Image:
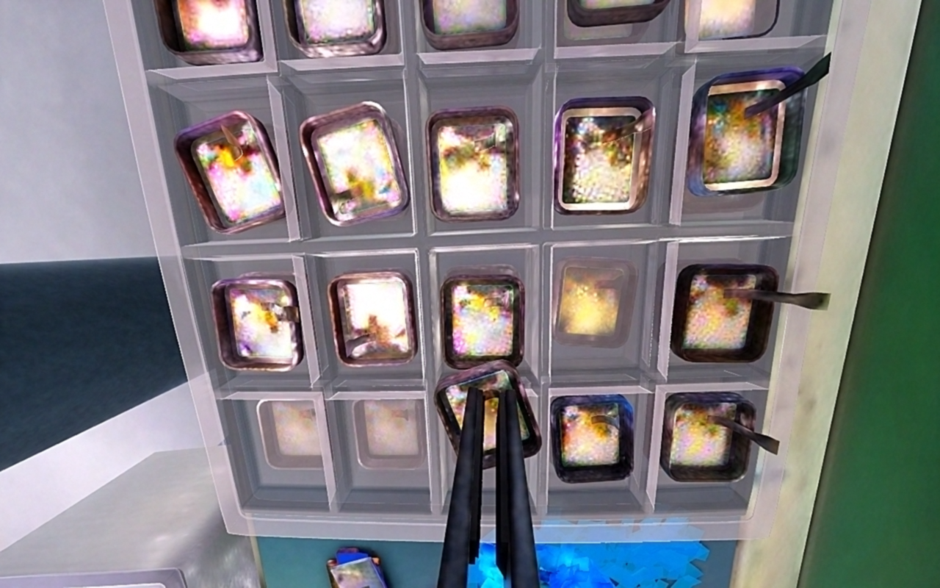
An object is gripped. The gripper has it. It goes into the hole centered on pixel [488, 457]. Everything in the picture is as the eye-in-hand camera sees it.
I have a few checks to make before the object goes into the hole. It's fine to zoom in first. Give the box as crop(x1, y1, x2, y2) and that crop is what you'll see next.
crop(320, 150, 680, 510)
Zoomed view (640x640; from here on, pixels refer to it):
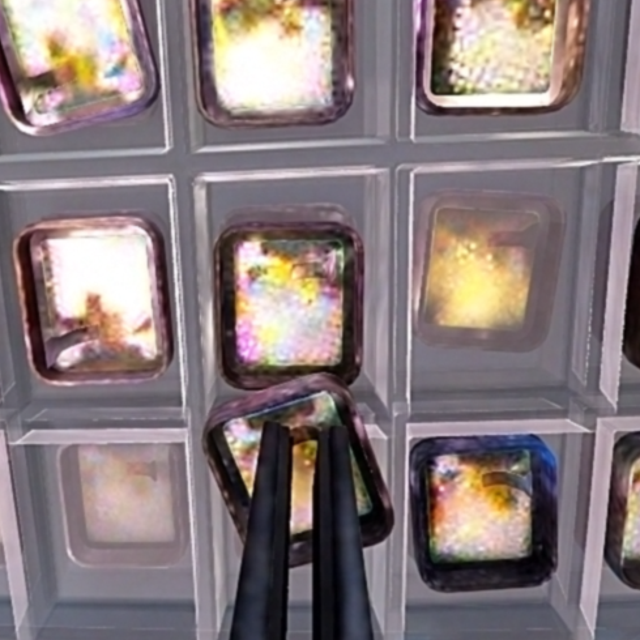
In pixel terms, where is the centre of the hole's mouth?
[298, 547]
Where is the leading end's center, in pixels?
[298, 461]
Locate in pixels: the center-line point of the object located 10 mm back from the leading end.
[298, 485]
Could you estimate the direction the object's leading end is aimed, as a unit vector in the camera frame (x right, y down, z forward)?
[0.06, -0.19, 0.98]
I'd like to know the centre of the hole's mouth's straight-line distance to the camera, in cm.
16.6 cm
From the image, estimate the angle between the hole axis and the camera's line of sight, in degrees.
40 degrees
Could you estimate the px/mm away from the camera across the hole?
3.1
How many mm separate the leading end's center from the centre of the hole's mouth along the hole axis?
2 mm
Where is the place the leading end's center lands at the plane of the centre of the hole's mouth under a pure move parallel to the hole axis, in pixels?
[297, 456]
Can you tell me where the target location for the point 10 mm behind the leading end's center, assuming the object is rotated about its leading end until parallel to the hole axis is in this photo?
[299, 485]
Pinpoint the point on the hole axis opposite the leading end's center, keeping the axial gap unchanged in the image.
[299, 553]
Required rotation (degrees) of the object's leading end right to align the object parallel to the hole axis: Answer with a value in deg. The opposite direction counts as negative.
-1
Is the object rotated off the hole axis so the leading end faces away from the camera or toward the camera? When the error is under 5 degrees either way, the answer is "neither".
neither
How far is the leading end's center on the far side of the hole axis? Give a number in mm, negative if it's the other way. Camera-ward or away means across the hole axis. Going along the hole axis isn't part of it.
-28
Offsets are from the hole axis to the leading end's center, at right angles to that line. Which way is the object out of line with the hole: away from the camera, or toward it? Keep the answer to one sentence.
It is out of line toward the camera.
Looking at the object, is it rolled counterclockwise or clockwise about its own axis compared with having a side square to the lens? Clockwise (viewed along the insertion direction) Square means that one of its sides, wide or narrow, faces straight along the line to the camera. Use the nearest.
Counterclockwise
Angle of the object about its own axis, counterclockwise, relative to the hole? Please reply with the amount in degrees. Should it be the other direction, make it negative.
19
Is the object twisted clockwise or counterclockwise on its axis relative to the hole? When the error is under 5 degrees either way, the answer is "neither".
Counterclockwise
